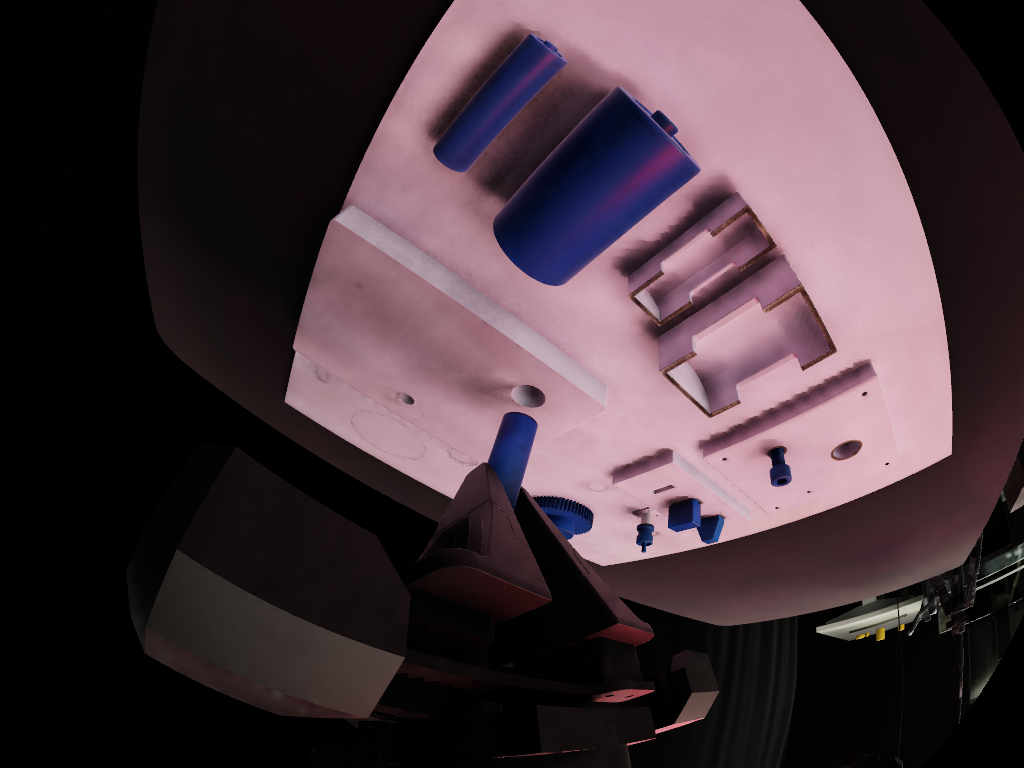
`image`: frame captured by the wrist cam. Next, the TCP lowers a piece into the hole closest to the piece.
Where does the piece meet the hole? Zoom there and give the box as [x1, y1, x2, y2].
[420, 300, 630, 510]
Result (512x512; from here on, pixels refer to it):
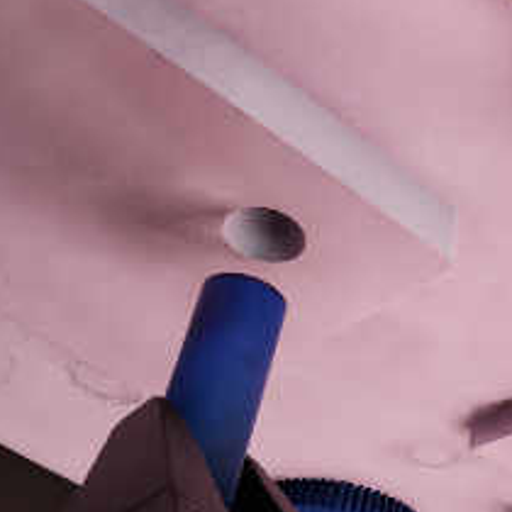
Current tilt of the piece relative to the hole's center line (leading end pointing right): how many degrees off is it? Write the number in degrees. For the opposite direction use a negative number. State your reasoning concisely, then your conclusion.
Leading end at [245, 296]
20 mm back along its center line: [214, 394]
If it were straight, that would be at [219, 392]
The difference has a component of 3.8 px left
At about 6.02 px/mm, that's 3.8 / 6.02 = 0.6 mm
Its back end leans asin(0.6 / 20) = 2° that way, so its leading end points right
So: +2
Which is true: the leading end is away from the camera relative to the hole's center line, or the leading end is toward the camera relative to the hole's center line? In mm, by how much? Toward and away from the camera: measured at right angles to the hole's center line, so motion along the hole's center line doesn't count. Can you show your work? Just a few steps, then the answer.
Leading end at [245, 296], hole at [263, 235]
Gap along the axis ≈ 21.8 mm
Pushed straight in, it lands at [269, 205]
Its miss has a component of 31.2 px toward the camera
Scale that way ≈ 3.22 px/mm
Offset = 31.2 / 3.22 = 9.7 mm
So: Toward, 9.7 mm
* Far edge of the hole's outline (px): [257, 260]
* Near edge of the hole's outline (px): [271, 209]
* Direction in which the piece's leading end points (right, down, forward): [0.27, -0.77, 0.58]
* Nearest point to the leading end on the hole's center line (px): [240, 325]
